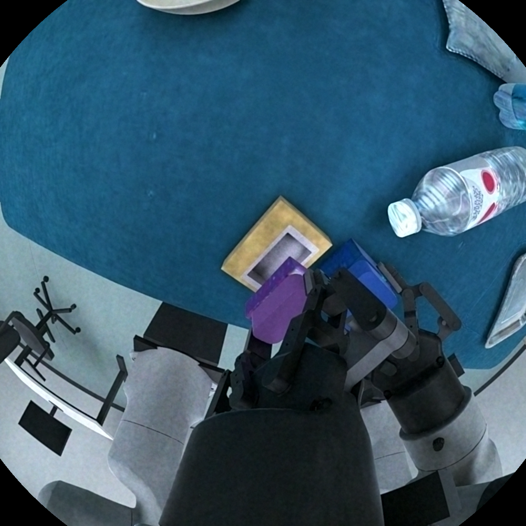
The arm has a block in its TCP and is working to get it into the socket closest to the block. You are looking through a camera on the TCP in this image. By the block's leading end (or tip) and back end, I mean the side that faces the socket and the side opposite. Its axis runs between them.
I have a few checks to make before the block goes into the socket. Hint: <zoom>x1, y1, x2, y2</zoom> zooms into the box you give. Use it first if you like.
<zoom>200, 190, 360, 350</zoom>
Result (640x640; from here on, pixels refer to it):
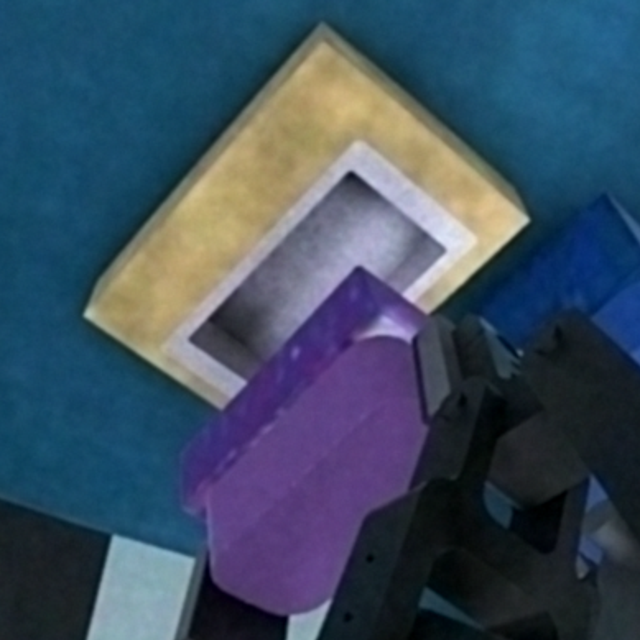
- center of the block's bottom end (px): (317, 399)
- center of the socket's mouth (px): (313, 296)
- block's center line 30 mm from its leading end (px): (338, 486)
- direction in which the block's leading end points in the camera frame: [-0.08, -0.48, 0.87]
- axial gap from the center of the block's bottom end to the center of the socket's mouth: 31 mm
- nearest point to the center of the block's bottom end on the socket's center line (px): (313, 368)
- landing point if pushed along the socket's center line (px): (317, 324)

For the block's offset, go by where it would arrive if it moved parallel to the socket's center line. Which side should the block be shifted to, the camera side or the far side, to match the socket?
The camera side, 8 mm.

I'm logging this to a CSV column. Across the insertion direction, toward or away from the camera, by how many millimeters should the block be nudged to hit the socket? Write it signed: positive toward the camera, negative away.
8

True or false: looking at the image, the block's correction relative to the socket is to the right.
False

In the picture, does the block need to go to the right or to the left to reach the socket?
It needs to go to the left.

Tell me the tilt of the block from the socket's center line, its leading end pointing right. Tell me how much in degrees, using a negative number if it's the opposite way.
-8

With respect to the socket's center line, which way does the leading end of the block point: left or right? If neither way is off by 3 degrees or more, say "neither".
left
